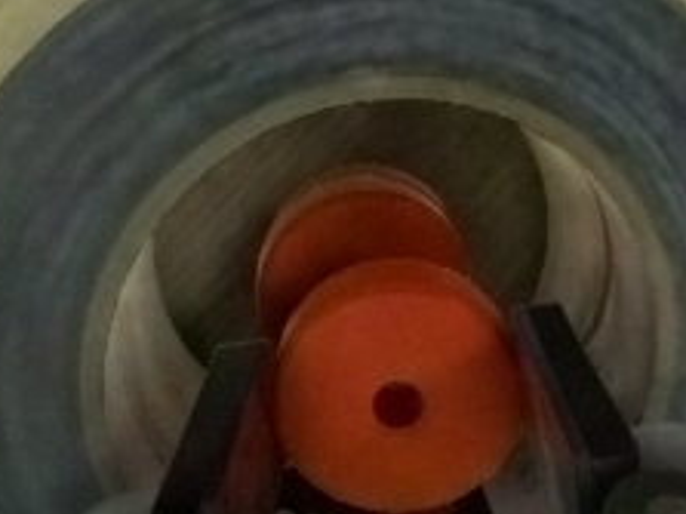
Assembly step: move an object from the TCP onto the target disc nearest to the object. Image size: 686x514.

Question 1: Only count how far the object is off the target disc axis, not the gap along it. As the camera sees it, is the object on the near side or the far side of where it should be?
the far side

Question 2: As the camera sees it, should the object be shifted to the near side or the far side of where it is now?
the near side

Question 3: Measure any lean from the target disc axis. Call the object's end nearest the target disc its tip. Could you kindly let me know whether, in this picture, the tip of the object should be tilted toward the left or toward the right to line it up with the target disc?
The tip should be tilted toward the left.

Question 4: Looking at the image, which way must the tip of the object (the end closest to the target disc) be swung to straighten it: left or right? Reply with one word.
left

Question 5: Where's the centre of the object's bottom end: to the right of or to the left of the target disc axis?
Right

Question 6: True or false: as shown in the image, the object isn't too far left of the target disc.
True
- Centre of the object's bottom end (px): (396, 366)
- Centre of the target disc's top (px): (366, 296)
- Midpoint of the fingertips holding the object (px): (395, 369)
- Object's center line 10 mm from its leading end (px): (397, 403)
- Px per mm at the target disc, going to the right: 6.0
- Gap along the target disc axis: 11.9 mm
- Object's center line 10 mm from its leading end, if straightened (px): (407, 402)
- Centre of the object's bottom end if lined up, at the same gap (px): (375, 330)
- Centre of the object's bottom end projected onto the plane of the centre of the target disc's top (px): (385, 329)
